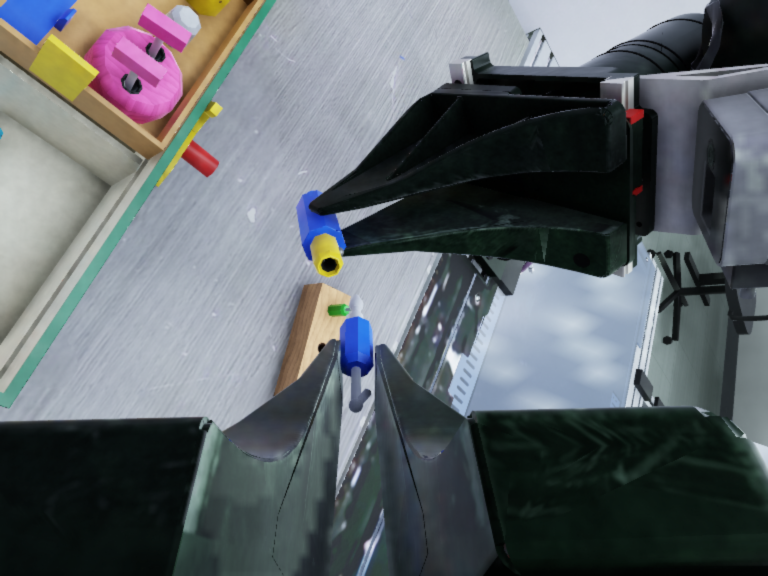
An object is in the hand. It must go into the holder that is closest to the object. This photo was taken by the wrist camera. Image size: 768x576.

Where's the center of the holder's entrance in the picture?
[329, 266]
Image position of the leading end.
[356, 296]
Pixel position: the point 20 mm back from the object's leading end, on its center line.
[356, 334]
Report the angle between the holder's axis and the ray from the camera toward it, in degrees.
30
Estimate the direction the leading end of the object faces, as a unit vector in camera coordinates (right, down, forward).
[-0.04, -0.56, 0.83]
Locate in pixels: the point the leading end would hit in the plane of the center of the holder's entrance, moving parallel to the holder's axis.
[344, 248]
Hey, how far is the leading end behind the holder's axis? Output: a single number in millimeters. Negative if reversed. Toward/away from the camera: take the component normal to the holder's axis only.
-6.2
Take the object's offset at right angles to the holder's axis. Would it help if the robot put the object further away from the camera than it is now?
Yes
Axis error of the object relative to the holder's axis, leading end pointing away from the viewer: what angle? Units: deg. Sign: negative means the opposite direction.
0
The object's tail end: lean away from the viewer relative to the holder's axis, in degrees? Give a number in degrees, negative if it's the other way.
0
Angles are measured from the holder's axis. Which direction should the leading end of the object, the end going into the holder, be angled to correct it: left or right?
left
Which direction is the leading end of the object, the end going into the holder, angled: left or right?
right
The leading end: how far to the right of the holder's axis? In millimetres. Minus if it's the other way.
+7.1
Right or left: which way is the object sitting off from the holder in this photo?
right
